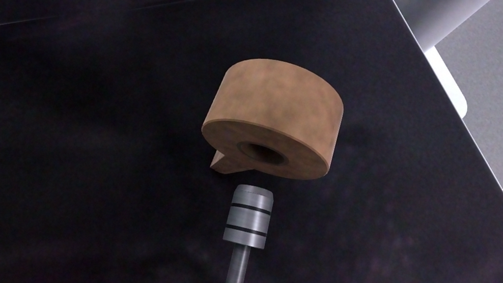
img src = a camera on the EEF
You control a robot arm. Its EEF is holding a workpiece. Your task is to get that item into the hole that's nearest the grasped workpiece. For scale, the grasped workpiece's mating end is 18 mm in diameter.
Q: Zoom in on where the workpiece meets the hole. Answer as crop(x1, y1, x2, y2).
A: crop(140, 100, 320, 280)
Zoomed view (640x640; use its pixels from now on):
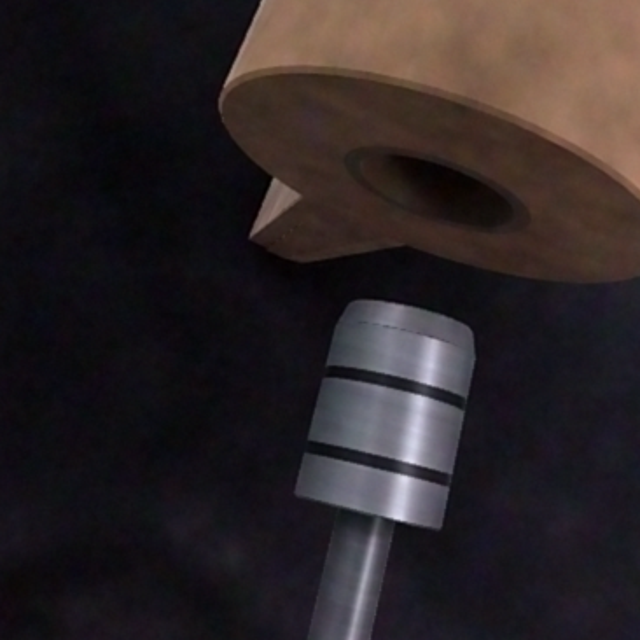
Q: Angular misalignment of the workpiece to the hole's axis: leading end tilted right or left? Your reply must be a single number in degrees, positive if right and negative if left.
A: -6
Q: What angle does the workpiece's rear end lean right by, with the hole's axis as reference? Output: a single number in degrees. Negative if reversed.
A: 6
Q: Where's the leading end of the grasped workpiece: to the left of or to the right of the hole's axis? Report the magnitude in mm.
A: right, 2.1 mm
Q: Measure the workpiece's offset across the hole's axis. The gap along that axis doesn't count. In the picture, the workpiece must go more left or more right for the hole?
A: More left
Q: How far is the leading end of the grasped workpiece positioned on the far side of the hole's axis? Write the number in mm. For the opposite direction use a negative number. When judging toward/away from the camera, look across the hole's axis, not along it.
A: 5.1
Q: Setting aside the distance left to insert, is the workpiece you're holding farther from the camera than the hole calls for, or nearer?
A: Farther
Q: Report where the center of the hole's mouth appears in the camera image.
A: (436, 192)
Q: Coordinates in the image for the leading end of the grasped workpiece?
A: (410, 317)
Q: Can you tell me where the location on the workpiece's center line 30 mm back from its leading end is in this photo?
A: (355, 566)
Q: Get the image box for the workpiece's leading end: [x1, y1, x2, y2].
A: [346, 298, 475, 335]
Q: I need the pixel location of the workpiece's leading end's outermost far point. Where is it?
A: (406, 327)
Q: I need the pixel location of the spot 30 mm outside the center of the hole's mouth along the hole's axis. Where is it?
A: (356, 421)
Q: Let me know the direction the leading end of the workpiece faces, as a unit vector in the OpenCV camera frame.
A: [0.22, -0.92, 0.32]
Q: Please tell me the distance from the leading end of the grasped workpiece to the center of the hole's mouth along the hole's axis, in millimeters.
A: 15.3 mm
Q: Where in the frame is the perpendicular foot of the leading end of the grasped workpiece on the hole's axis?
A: (397, 304)
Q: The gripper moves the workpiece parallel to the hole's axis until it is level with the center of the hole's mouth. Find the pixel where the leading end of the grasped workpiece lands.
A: (447, 209)
